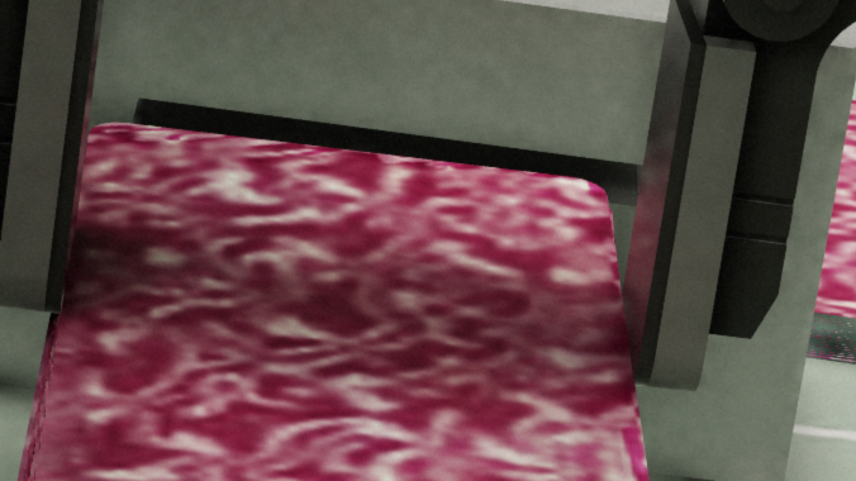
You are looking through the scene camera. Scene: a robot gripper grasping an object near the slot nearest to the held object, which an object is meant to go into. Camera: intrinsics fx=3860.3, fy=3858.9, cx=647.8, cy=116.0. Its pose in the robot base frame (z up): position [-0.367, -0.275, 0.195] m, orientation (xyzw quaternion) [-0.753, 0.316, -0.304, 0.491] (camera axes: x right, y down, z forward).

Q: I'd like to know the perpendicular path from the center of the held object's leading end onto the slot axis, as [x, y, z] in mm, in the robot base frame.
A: [2.7, -3.3, -3.8]
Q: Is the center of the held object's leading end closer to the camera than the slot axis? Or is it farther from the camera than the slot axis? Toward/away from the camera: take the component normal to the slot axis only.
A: closer
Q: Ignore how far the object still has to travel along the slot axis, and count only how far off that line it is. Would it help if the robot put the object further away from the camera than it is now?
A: Yes
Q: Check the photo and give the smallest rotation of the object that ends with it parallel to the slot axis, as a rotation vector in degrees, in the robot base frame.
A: [-2, 2, -3]
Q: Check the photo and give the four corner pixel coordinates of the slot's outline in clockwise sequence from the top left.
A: [134, 97], [648, 165], [641, 207], [129, 139]
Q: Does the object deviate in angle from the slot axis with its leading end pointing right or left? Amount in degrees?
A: 2.7° left
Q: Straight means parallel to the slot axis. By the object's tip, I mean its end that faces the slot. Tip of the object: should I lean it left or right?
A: Right.
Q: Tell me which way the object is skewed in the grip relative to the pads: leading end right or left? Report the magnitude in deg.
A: 0.0°
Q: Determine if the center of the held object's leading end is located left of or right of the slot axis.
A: left
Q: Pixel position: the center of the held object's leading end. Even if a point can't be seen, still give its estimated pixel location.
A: [351, 165]
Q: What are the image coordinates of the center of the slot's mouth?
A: [390, 152]
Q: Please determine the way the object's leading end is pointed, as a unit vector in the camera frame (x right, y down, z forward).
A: [-0.06, -0.40, 0.92]
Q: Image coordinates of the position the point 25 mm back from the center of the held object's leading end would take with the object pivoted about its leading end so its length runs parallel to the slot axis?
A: [339, 247]
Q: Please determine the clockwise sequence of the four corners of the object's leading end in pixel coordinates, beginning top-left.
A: [105, 118], [591, 179], [585, 210], [101, 150]
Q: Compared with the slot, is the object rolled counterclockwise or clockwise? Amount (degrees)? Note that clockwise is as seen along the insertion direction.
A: 0.7° clockwise
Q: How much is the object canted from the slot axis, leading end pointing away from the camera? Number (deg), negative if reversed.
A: -3.2
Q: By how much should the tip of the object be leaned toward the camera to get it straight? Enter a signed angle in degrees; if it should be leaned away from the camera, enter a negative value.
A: -3.2°
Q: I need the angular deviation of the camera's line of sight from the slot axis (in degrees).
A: 20.5
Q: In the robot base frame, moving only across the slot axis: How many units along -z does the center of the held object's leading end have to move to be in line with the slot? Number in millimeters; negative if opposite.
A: 3.8
